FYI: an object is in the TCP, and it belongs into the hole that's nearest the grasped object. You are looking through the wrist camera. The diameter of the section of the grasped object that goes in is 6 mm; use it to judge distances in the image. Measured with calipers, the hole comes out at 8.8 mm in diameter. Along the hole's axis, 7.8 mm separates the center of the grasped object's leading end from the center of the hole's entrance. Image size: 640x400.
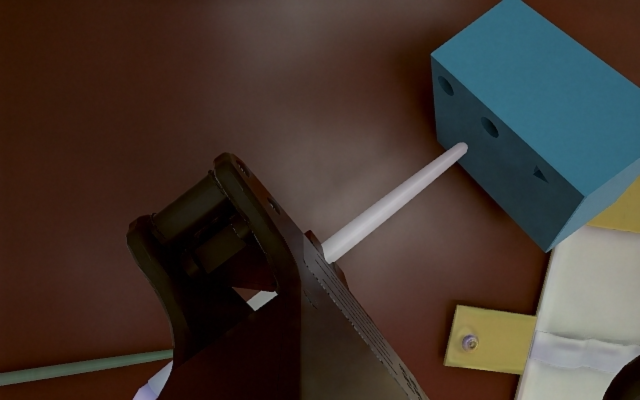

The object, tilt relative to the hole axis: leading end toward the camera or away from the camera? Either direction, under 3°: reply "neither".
Away
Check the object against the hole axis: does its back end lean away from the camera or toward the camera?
Toward
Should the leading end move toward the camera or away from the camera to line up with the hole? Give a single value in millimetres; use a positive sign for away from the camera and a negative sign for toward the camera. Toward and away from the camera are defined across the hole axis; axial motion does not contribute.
-8.0
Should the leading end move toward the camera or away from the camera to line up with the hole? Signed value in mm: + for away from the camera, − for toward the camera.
-8.0
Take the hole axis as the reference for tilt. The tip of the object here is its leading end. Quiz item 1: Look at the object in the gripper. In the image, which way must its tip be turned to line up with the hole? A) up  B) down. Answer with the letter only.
B
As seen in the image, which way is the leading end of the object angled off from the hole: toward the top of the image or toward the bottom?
top
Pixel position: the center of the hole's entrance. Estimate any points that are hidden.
(489, 127)
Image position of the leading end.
(465, 145)
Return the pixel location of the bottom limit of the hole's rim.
(497, 137)
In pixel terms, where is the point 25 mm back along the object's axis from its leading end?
(411, 187)
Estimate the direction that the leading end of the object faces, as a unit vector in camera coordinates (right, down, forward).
[0.79, -0.61, 0.08]
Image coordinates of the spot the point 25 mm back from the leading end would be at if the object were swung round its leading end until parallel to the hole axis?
(409, 186)
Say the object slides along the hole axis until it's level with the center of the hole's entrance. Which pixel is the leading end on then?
(482, 132)
